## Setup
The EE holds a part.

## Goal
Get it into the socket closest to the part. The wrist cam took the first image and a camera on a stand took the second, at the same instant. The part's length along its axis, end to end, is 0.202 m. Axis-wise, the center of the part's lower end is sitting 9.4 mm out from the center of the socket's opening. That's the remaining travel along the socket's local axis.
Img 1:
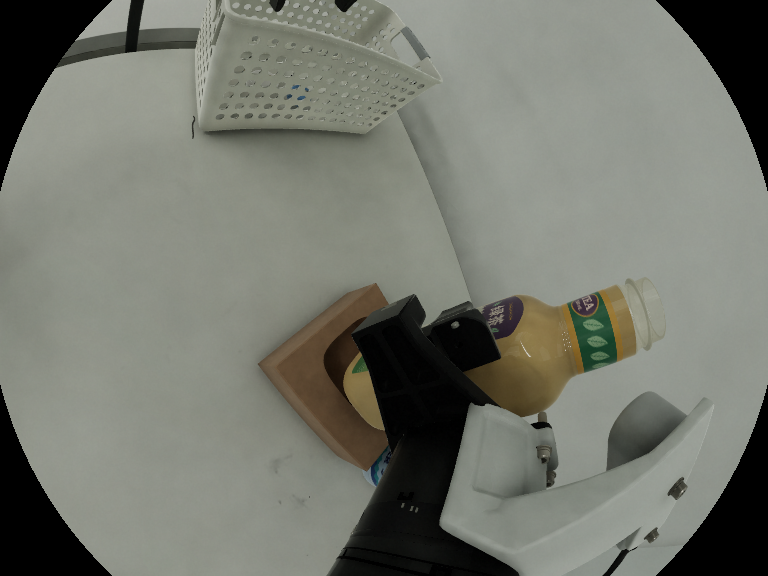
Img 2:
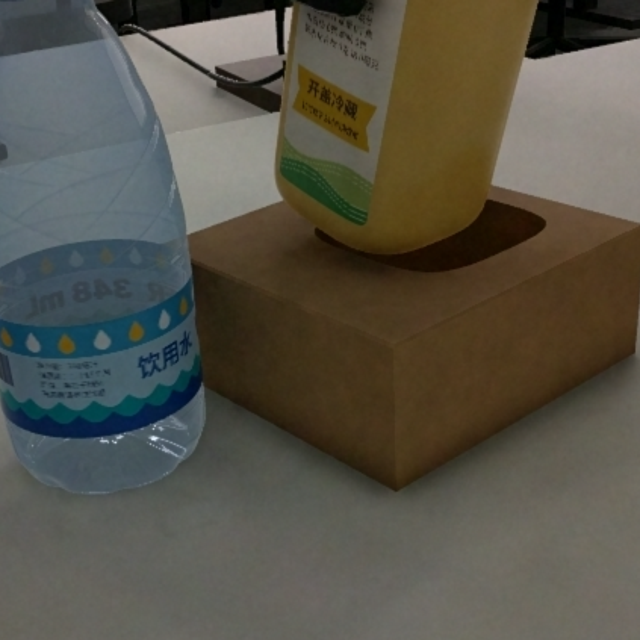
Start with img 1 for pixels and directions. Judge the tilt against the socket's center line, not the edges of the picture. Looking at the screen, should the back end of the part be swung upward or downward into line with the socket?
downward

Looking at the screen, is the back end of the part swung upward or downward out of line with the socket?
upward

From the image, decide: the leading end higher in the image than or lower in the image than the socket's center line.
lower

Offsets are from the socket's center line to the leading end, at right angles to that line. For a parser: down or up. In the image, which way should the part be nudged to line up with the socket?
up

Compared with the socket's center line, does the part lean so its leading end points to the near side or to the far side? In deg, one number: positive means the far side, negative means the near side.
-9.4

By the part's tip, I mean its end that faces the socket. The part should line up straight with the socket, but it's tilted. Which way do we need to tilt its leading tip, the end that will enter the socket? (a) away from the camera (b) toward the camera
a
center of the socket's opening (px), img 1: [366, 363]
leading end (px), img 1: [373, 385]
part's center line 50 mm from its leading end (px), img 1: [427, 376]
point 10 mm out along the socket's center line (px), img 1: [373, 363]
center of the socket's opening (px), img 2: [428, 226]
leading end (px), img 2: [375, 205]
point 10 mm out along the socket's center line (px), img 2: [428, 199]
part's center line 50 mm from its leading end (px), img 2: [401, 67]
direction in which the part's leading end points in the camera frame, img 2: [-0.09, 0.78, 0.62]
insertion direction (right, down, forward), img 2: [0.08, 0.88, 0.46]
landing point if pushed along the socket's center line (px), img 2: [376, 230]
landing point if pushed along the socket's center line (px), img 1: [366, 384]

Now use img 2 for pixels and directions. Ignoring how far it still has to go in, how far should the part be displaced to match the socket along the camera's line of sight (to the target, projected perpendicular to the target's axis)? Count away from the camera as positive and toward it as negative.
+2.3 mm
